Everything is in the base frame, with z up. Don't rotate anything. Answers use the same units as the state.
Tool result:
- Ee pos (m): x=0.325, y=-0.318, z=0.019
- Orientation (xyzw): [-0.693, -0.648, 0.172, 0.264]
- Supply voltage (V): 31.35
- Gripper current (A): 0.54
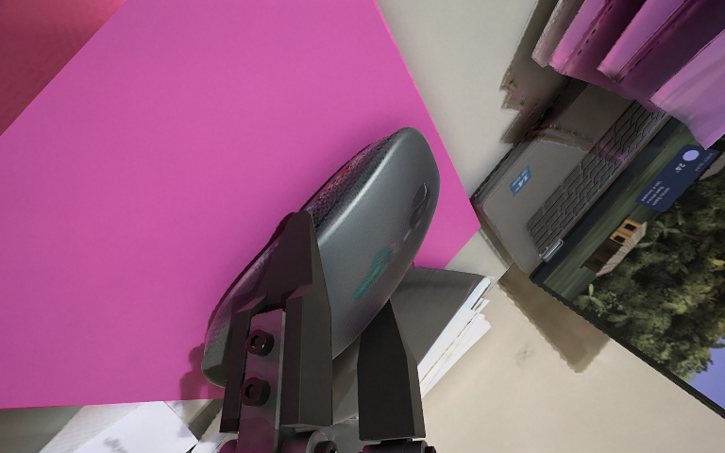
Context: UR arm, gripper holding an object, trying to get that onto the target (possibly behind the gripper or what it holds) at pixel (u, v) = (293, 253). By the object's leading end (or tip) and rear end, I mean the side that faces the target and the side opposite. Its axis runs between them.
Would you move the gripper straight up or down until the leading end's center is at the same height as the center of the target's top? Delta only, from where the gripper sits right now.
x=0.000, y=0.000, z=-0.009
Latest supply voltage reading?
31.35 V
